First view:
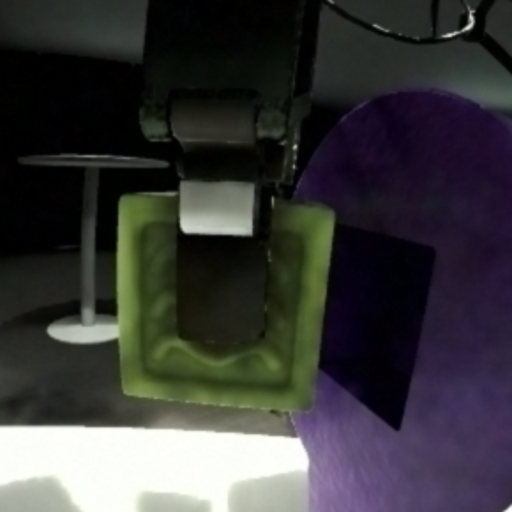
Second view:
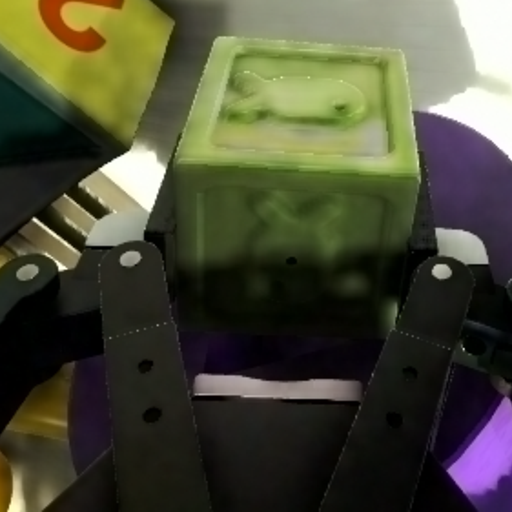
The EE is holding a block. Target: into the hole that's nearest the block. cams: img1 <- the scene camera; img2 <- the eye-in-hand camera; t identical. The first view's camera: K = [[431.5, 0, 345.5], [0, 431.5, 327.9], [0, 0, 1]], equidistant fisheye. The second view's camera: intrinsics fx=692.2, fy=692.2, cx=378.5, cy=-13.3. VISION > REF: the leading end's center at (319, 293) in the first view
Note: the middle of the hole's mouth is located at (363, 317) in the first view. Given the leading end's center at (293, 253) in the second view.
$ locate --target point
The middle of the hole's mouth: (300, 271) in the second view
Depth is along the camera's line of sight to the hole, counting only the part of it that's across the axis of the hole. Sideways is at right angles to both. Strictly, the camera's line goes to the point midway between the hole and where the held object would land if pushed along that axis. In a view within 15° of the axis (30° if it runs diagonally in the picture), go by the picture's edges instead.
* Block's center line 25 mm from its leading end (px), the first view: (237, 286)
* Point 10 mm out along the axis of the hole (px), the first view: (336, 318)
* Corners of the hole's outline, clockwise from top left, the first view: (332, 222), (436, 247), (399, 433), (314, 363)
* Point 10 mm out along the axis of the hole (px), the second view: (287, 249)
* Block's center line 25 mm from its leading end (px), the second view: (298, 185)
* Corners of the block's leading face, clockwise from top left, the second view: (214, 181), (383, 191), (392, 343), (175, 334)
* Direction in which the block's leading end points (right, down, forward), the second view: [-0.11, 0.89, 0.44]
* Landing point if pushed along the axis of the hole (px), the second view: (312, 286)
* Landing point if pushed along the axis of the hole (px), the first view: (359, 293)

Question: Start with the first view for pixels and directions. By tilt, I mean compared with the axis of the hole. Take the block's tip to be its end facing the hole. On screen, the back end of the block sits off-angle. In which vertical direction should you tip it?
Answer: Down

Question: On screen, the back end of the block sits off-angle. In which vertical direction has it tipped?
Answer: Up

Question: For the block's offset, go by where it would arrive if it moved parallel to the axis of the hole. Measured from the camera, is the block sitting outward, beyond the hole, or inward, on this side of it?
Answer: Outward

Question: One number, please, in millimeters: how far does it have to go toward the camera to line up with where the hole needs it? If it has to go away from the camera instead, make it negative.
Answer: +2.2 mm

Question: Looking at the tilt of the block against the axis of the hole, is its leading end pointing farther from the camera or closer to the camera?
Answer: Closer

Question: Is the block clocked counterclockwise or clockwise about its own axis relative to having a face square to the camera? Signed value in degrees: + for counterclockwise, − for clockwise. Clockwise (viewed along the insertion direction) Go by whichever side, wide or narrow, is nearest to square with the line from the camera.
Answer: -13

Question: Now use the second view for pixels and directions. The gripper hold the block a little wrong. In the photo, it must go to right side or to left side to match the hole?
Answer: Left side
